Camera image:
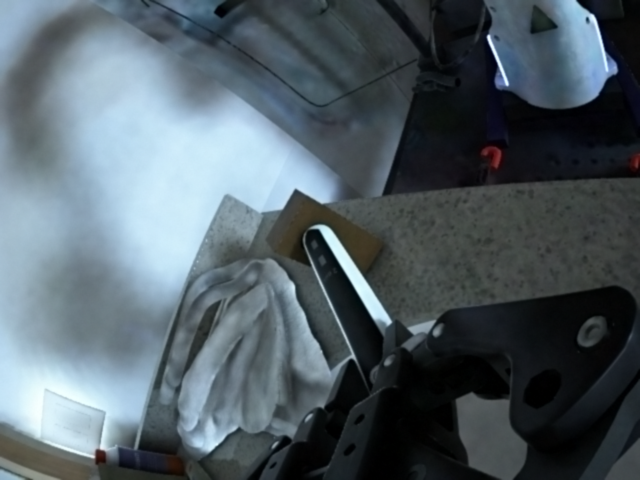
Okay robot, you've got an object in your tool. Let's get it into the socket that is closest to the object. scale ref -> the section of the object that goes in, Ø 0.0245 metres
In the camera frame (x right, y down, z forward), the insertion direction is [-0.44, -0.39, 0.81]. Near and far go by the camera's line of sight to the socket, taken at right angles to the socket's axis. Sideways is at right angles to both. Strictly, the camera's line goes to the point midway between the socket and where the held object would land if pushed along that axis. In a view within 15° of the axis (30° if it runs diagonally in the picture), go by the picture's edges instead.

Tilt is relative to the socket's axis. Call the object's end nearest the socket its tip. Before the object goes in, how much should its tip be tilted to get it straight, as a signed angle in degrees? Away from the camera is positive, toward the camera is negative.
-1.6°

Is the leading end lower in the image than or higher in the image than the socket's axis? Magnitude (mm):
2.2 mm higher

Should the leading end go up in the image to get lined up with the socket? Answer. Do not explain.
No

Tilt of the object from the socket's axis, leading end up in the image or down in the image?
Up

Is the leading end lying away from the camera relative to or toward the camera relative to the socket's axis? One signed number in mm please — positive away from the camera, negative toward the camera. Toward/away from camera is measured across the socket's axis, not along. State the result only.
-6.4
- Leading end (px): (317, 236)
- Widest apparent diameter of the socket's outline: 35 px
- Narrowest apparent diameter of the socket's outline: 29 px
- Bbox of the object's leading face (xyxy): [303, 223, 331, 249]
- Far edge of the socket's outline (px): (327, 249)
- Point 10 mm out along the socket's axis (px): (322, 245)
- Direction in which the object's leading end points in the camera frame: [-0.28, -0.52, 0.81]
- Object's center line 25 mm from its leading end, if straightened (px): (333, 250)
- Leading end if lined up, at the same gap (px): (320, 243)
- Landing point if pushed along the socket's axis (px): (313, 233)
